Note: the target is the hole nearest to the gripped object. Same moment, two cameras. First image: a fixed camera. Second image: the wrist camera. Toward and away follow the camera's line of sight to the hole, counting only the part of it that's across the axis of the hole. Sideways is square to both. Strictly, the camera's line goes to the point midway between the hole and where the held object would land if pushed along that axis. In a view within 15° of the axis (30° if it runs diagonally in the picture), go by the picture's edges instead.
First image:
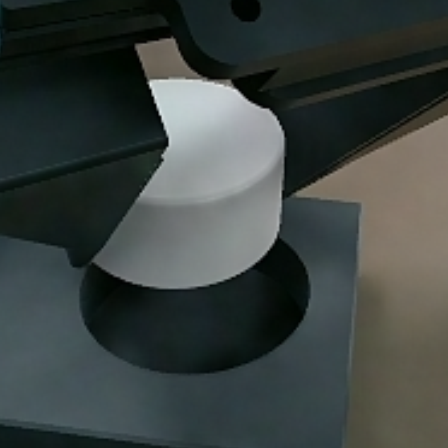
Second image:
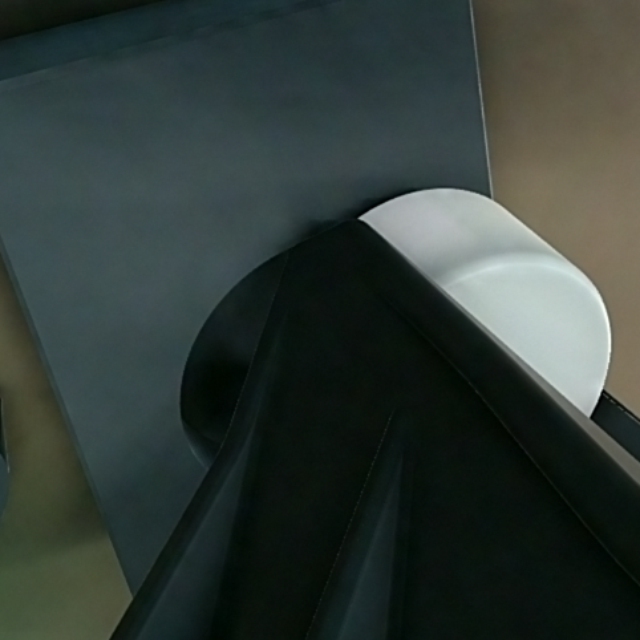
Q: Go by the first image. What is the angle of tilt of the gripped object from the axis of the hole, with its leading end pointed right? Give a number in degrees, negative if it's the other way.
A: -1.4

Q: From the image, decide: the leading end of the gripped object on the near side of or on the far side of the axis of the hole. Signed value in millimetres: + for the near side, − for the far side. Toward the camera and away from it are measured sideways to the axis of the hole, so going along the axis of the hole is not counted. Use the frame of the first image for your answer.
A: -14.2

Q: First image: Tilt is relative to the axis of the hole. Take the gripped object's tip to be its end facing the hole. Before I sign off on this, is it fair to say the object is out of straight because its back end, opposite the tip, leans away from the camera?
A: No

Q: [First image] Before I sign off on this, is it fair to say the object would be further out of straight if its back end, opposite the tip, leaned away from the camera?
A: No
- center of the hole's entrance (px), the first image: x=196, y=285
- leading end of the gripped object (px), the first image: x=179, y=215
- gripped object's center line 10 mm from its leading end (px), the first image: x=178, y=175
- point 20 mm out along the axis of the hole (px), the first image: x=194, y=197
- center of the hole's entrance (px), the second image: x=325, y=369
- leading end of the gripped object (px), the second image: x=416, y=314
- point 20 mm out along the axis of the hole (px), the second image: x=390, y=452
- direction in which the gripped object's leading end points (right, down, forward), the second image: [-0.44, -0.34, 0.83]
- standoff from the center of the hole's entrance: 5.3 mm
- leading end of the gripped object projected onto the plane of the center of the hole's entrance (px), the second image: x=398, y=297
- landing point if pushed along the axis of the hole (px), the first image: x=180, y=236
